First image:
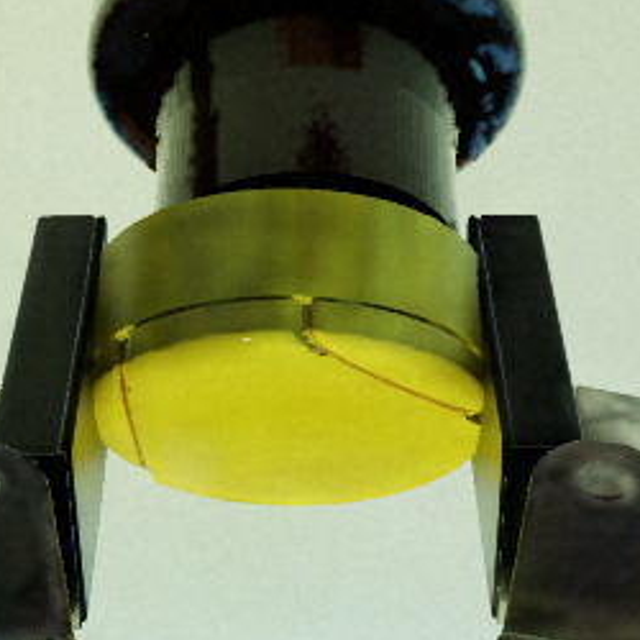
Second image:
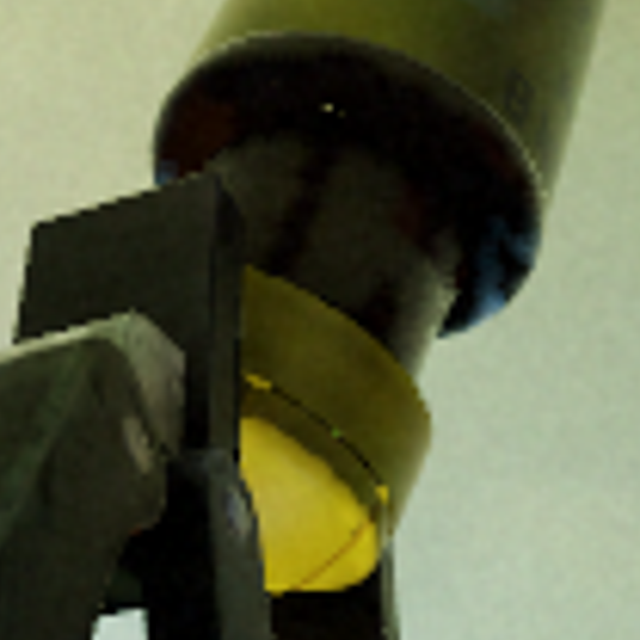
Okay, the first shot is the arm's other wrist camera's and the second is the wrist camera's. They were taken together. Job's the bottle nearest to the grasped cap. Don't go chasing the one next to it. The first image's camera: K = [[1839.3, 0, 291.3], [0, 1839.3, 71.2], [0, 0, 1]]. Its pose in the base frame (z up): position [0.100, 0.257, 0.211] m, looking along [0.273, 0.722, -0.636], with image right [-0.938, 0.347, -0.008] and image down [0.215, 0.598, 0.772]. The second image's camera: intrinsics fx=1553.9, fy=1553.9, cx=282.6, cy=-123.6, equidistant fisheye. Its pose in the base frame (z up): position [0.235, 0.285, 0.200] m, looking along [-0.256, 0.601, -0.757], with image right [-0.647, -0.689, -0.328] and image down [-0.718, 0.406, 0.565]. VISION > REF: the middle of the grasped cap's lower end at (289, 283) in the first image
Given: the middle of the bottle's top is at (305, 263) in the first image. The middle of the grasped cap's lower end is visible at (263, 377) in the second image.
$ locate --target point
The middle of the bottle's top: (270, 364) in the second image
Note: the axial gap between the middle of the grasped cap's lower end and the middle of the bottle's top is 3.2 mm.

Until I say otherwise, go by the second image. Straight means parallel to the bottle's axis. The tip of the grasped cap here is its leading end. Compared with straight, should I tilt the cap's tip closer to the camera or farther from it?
Farther from the camera.
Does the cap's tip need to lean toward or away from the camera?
It needs to lean away from the camera.
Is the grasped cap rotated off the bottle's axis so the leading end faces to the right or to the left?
Right
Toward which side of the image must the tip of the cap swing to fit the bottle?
Left
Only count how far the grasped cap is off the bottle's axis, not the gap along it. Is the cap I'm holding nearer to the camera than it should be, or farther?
It's nearer than it should be.
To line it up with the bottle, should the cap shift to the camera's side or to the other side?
the other side
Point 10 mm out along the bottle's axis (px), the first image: (305, 347)
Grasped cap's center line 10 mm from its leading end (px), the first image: (288, 374)
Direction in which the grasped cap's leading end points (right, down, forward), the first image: [0.01, -0.84, 0.55]
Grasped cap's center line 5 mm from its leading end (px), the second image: (243, 412)
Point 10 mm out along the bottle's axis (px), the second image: (239, 435)
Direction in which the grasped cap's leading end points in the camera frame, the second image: [0.42, -0.58, 0.70]
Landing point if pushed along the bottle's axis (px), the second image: (273, 355)
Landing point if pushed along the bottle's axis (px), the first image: (289, 257)
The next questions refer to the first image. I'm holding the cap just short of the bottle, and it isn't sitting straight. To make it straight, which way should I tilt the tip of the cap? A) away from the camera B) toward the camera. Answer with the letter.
A
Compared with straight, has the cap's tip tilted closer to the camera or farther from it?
Closer to the camera.
